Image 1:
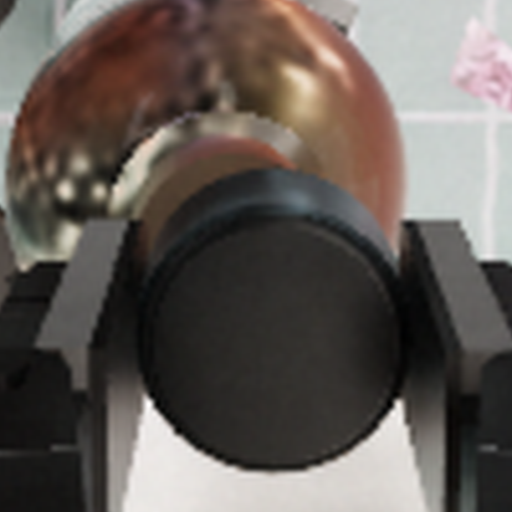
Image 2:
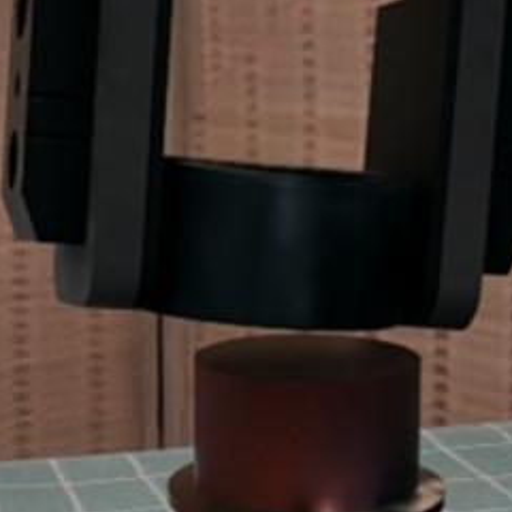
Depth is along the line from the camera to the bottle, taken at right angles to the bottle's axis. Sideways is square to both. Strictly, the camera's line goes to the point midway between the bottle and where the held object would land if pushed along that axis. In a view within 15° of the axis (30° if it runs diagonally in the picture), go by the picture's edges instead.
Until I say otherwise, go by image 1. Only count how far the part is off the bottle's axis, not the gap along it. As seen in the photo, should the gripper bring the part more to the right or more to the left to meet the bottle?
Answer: It should bring it more to the left.
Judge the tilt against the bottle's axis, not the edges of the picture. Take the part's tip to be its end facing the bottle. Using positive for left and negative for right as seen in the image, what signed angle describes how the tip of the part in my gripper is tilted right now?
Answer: -6.7°
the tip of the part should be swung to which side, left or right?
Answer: left
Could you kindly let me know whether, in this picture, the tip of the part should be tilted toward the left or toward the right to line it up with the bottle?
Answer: The tip should be tilted toward the left.
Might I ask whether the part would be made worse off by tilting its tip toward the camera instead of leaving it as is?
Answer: Yes
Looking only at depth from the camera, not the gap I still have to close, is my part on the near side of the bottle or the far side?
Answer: It's on the far side.
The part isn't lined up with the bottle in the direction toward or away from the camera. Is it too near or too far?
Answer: Too far
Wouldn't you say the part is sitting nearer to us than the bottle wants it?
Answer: No
